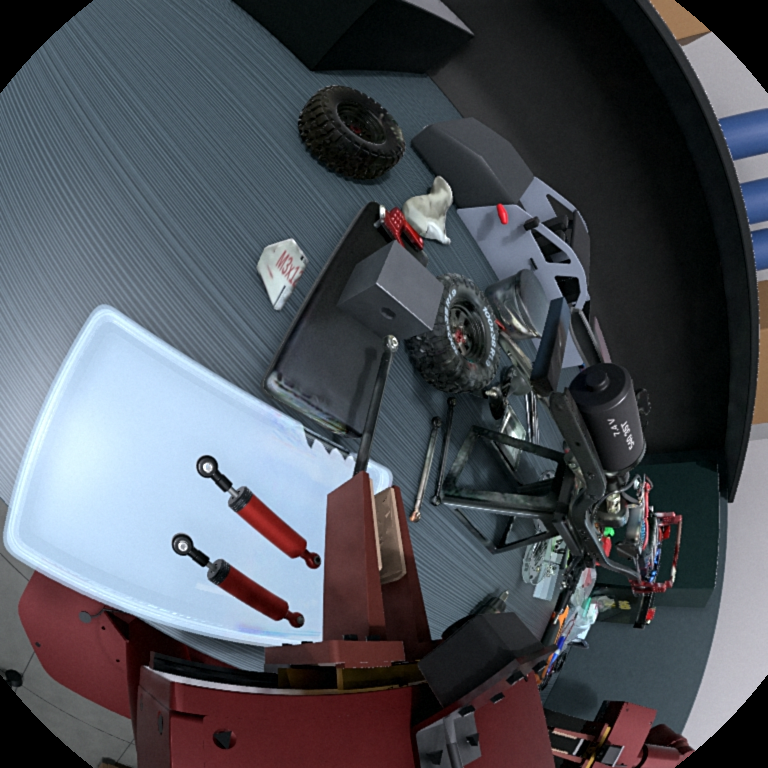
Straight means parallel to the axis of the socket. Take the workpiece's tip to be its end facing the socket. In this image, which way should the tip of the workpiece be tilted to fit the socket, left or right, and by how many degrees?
Right, 4 degrees
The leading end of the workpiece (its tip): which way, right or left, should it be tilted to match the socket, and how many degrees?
Right, 4°
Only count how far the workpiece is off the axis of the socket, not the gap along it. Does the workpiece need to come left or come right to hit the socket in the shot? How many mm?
Left, 6.5 mm
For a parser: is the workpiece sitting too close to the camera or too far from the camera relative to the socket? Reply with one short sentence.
It is too close to the camera.
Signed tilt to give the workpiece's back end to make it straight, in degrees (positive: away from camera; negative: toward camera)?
+7°
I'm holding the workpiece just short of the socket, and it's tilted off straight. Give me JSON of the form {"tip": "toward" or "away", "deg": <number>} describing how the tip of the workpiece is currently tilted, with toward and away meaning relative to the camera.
{"tip": "away", "deg": 7}
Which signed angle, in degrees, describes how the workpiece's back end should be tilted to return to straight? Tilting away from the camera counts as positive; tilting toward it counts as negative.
+7°
